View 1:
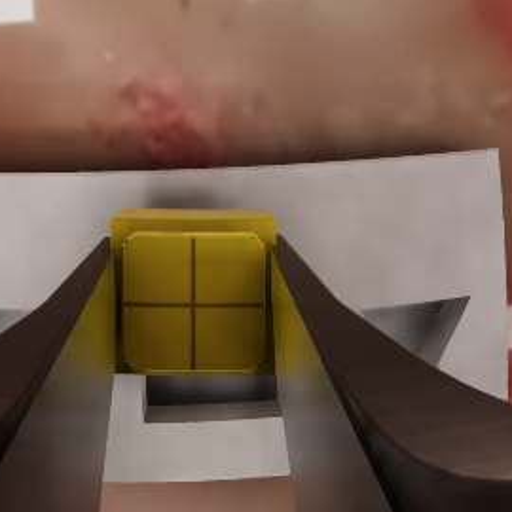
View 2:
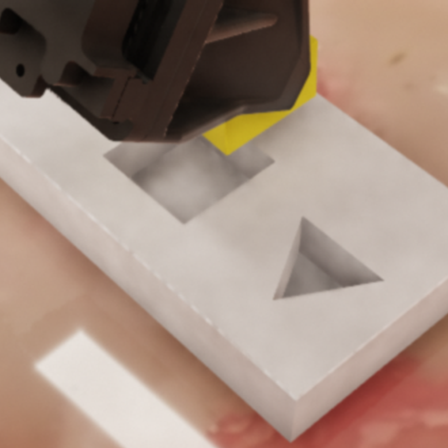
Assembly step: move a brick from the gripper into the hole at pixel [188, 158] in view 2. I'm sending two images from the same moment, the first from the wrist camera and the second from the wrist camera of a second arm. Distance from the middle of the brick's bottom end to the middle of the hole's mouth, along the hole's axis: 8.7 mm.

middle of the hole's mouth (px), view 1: [211, 355]
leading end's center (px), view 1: [194, 280]
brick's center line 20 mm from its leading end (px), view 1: [193, 300]
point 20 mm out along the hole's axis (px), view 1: [214, 377]
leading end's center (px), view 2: [233, 94]
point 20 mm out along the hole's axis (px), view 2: [187, 102]
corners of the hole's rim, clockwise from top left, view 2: [101, 155], [193, 97], [275, 161], [183, 224]
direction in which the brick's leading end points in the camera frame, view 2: [0.06, 0.51, 0.86]
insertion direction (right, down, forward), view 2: [0.00, 0.54, 0.84]
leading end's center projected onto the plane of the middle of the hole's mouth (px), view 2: [233, 118]
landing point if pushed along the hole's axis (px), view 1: [194, 276]
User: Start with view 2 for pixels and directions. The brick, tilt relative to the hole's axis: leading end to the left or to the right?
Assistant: right
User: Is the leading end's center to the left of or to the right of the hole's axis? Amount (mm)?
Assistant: right, 12.1 mm
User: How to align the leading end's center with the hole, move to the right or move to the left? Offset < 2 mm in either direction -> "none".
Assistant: left
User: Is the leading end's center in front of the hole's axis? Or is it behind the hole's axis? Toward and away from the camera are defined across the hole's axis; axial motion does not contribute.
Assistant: behind
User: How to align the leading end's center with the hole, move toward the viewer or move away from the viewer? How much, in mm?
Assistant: toward, 15.5 mm
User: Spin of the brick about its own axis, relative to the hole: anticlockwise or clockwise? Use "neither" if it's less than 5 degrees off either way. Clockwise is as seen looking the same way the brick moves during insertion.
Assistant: neither
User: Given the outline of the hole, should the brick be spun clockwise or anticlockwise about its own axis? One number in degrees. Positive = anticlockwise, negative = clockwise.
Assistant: +3
